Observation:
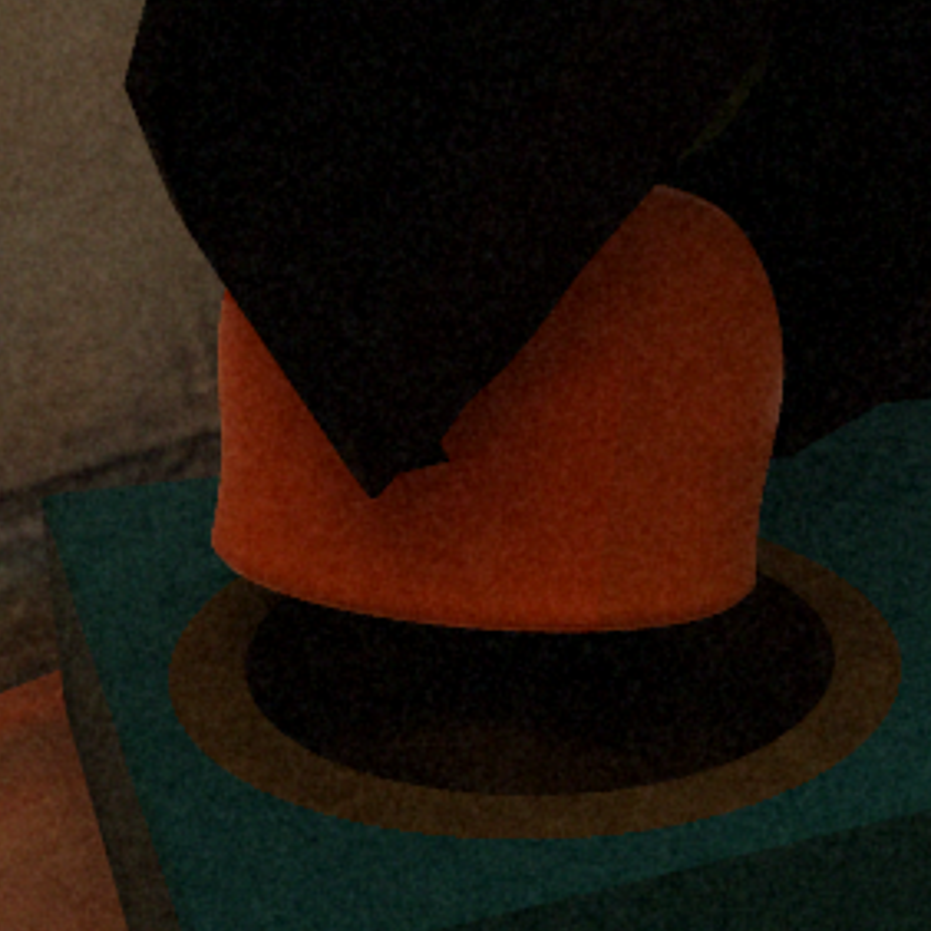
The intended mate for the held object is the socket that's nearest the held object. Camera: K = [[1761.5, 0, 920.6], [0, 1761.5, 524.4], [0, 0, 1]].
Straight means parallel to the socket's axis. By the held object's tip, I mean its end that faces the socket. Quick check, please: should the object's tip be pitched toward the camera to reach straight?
No

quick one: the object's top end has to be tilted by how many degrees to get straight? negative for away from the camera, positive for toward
+12°

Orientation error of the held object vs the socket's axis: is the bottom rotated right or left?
left

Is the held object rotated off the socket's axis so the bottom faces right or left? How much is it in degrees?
left, 5 deg

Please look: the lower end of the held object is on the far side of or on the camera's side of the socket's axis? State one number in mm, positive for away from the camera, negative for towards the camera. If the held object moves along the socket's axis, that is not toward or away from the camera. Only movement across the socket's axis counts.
-1

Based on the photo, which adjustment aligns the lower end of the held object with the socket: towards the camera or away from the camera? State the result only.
away

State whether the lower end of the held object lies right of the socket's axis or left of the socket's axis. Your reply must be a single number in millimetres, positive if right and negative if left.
-4

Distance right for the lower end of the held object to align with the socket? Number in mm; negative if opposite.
4

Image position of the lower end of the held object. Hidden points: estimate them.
(492, 564)

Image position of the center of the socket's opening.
(548, 642)

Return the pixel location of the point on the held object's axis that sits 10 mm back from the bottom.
(505, 423)

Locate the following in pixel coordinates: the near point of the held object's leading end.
(493, 633)

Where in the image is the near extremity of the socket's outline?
(553, 796)

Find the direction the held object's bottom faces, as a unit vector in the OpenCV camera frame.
[-0.13, 0.98, 0.18]

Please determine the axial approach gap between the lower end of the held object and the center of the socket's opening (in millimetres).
7 mm

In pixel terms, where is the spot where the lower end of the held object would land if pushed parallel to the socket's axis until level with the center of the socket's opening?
(493, 652)

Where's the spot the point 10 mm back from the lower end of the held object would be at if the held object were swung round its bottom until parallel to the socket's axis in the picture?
(491, 430)
